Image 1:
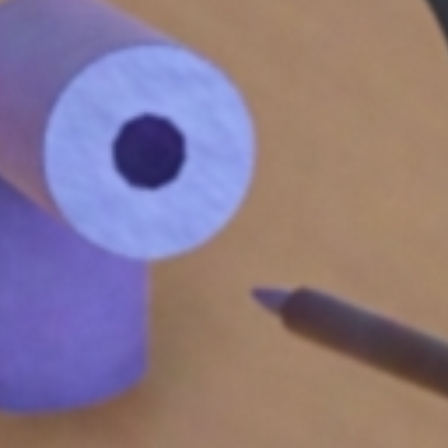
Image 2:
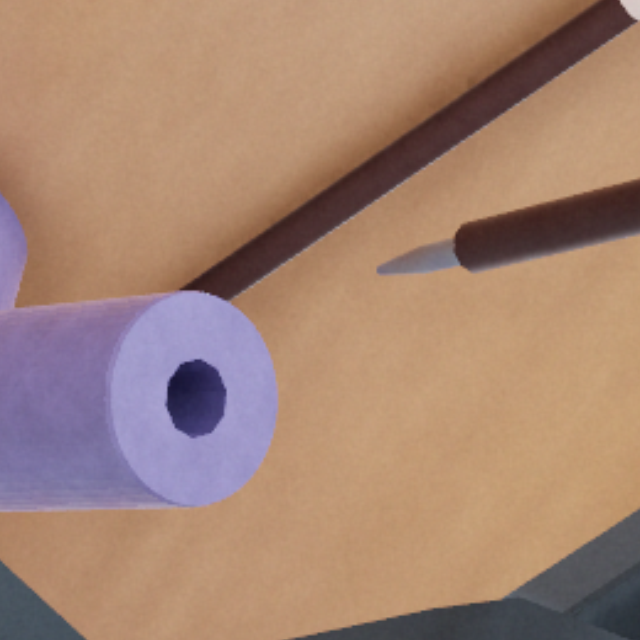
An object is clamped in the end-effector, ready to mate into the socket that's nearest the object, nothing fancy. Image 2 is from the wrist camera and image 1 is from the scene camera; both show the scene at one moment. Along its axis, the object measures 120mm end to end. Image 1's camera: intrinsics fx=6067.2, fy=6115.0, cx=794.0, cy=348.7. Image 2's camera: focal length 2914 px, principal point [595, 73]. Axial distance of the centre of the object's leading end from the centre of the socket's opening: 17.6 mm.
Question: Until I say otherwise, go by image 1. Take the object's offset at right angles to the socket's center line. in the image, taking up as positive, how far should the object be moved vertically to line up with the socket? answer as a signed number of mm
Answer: +9 mm

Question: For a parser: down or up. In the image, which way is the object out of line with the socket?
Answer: down

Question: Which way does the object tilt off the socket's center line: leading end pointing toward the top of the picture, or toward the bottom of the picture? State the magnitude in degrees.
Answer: down, 1°

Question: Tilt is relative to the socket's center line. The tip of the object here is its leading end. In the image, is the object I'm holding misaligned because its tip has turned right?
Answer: No

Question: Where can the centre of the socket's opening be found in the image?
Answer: [149, 152]

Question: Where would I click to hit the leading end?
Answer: [252, 291]

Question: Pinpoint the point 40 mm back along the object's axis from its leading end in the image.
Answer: [435, 365]

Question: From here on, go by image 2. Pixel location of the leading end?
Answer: [376, 271]

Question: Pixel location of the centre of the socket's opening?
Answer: [196, 398]

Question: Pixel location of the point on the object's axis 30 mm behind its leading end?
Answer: [636, 207]

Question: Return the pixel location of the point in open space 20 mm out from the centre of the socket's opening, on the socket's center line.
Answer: [364, 387]

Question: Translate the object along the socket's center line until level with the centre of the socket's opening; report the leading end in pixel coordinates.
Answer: [230, 286]

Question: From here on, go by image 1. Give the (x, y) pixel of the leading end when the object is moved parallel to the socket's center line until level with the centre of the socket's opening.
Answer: [205, 258]

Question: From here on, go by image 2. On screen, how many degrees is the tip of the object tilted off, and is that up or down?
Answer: 5°, down

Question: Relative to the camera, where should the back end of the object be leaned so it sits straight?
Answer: Away from the camera

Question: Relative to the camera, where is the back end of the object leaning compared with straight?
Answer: Toward the camera
